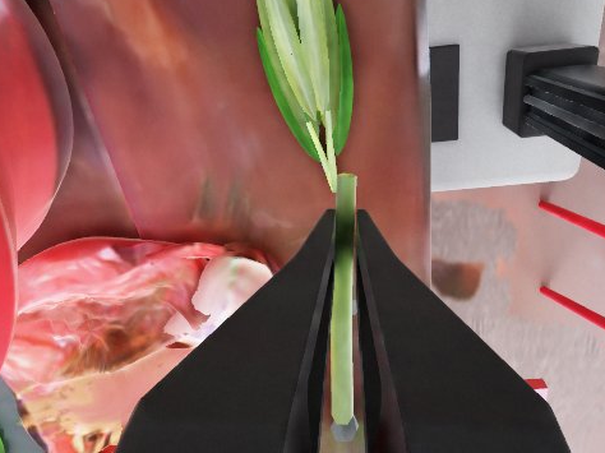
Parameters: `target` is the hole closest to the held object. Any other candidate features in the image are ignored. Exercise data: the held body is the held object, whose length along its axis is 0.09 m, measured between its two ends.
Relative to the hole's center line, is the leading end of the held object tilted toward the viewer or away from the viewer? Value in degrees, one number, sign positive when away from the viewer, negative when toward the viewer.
-9

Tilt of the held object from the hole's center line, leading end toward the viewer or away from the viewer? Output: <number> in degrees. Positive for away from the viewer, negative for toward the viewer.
-9

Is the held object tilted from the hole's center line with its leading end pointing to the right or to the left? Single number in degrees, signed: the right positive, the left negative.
-13

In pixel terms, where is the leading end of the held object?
(342, 415)

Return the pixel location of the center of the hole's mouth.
(344, 426)

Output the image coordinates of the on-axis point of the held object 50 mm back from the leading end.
(344, 289)

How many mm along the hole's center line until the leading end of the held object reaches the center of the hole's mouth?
6.1 mm

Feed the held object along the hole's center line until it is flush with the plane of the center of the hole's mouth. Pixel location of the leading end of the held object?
(345, 425)

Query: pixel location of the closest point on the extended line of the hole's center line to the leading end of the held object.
(341, 416)

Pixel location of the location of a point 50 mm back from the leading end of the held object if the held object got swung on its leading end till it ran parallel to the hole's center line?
(316, 313)

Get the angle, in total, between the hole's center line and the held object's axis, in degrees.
15°
